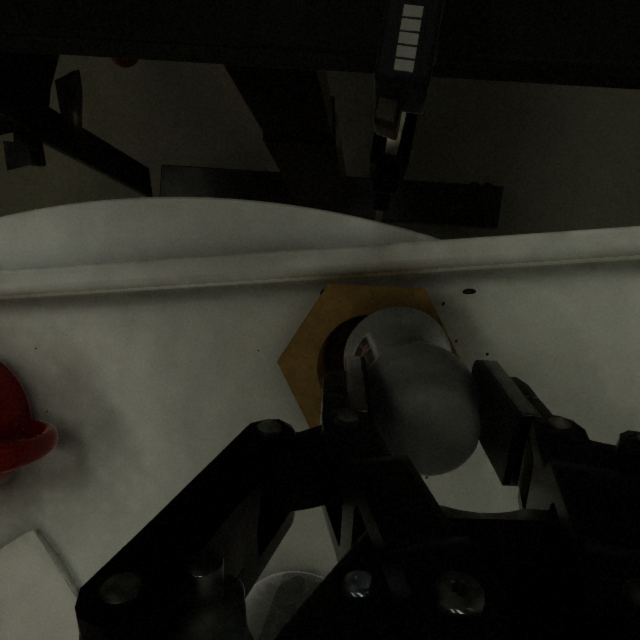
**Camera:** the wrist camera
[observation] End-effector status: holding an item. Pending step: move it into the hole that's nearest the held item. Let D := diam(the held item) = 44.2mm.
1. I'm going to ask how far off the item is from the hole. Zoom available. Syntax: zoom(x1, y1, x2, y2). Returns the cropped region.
zoom(230, 180, 540, 490)
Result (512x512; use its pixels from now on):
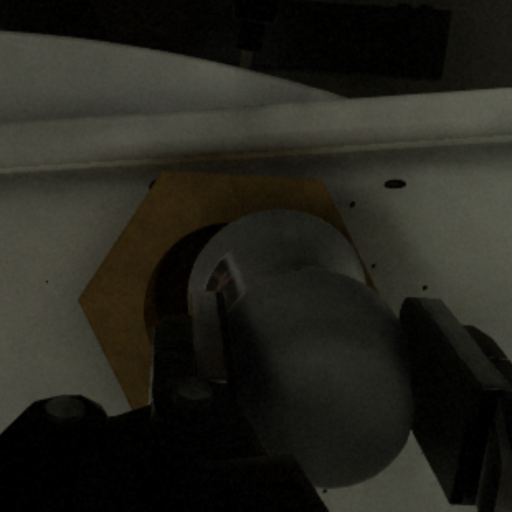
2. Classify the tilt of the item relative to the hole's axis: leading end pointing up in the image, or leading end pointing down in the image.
up
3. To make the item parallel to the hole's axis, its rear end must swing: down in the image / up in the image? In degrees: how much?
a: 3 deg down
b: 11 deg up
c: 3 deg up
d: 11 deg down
b
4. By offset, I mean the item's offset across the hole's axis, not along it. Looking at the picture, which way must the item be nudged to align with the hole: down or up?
Down
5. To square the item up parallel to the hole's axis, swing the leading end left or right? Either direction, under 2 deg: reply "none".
right
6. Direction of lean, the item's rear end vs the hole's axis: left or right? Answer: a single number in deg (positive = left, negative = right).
-5
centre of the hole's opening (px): [232, 311]
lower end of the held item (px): [275, 294]
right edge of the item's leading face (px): [363, 293]
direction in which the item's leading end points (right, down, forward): [0.00, -0.23, 0.97]
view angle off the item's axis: 20 deg
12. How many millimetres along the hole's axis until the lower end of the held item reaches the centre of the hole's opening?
Can't tell exactly when looking along the axis: about 3 to 26 mm. A look from the side would help.
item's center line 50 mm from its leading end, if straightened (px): [289, 327]
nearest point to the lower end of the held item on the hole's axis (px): [232, 315]
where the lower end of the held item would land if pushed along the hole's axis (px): [274, 291]
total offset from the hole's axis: 11.9 mm
